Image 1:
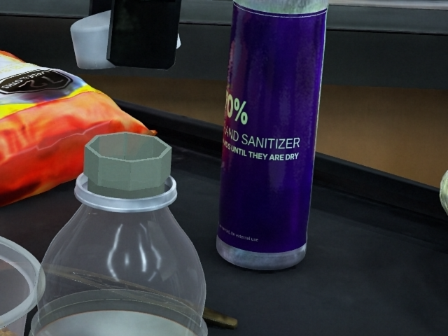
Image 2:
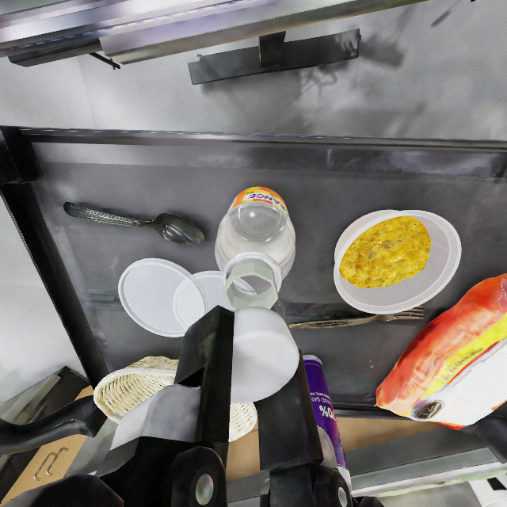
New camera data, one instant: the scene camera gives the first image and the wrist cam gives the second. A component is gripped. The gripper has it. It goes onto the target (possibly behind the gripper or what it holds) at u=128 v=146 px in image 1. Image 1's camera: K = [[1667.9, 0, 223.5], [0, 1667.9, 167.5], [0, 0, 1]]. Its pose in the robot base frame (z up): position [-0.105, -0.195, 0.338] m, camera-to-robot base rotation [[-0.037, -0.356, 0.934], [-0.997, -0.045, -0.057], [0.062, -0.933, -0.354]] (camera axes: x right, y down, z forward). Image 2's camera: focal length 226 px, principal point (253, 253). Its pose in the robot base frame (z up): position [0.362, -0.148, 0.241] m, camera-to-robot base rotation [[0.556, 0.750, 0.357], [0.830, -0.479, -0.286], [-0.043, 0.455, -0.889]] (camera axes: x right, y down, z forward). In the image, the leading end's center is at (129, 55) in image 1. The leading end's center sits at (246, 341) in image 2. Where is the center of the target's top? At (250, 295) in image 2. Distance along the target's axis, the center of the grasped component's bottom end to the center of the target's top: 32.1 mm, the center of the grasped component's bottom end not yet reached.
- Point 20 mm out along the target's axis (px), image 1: (131, 89)
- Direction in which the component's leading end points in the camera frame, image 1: [0.20, 0.95, 0.25]
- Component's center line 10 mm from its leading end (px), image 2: (252, 362)
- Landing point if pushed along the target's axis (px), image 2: (250, 292)
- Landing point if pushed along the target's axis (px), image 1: (125, 147)

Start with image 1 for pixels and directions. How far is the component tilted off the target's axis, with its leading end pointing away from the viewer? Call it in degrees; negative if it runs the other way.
-7

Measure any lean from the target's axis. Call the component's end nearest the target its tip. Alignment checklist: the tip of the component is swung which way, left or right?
right

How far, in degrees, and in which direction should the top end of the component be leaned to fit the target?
15° to the right

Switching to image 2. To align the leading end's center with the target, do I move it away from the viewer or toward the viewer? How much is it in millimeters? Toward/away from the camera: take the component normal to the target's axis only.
1.7 mm away

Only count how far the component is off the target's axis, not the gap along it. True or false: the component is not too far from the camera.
True
